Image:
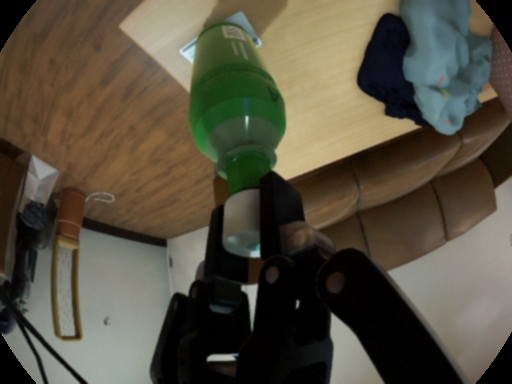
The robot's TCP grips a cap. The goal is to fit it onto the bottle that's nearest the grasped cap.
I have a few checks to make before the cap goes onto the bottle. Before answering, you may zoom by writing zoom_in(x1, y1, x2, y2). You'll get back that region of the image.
zoom_in(190, 140, 310, 260)
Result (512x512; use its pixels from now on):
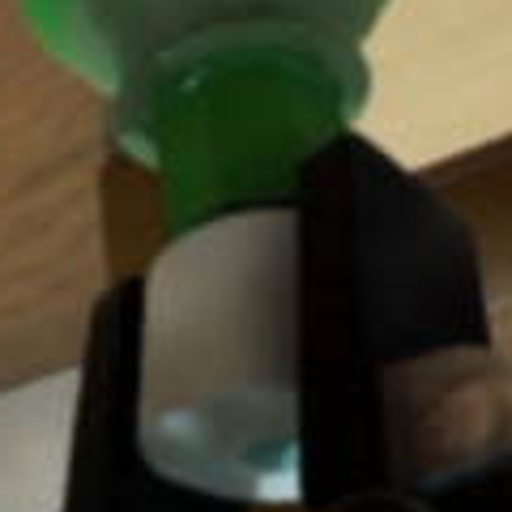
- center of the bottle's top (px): (270, 241)
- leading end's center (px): (278, 288)
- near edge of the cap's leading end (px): (265, 205)
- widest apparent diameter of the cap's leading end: 262 px
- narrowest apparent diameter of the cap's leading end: 147 px
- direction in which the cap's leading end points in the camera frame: [-0.04, -0.78, 0.62]
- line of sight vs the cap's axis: 56 deg
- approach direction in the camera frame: [-0.19, -0.88, 0.45]
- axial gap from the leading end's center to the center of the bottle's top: 0.0061 m
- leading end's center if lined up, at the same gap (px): (279, 288)
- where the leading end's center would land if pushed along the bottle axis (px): (268, 240)
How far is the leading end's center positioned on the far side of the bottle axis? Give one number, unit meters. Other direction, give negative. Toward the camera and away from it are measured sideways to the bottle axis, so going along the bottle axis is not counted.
-0.0003
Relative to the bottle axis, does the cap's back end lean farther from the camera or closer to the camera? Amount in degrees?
12 deg closer
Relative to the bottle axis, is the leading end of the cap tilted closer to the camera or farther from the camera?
farther
